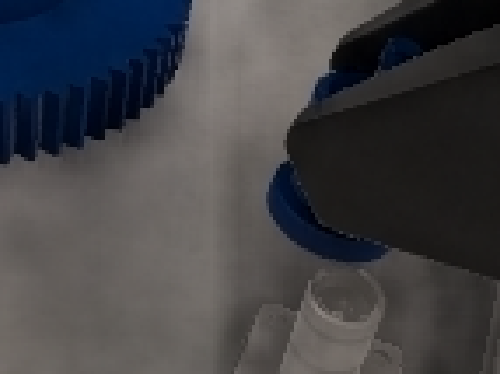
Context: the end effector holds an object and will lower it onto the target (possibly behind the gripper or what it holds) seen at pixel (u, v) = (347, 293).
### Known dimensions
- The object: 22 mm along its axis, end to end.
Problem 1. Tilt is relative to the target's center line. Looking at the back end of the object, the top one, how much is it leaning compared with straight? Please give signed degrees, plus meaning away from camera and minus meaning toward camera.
+6.6°
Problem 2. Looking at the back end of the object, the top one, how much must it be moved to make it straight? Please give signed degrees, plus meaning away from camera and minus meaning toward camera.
-6.6°
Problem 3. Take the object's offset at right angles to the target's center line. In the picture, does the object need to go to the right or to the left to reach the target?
It needs to go to the right.
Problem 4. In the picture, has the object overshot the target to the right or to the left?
It has overshot to the left.
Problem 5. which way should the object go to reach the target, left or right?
right
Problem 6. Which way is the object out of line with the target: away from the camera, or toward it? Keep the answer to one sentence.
It is out of line away from the camera.
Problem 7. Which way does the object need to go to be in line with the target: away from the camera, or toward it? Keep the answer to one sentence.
It needs to go toward the camera.
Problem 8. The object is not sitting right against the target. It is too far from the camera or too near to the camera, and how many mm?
Too far from the camera, by 6.1 mm.
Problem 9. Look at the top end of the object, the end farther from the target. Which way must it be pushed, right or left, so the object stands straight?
Left
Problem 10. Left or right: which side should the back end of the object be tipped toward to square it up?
Left
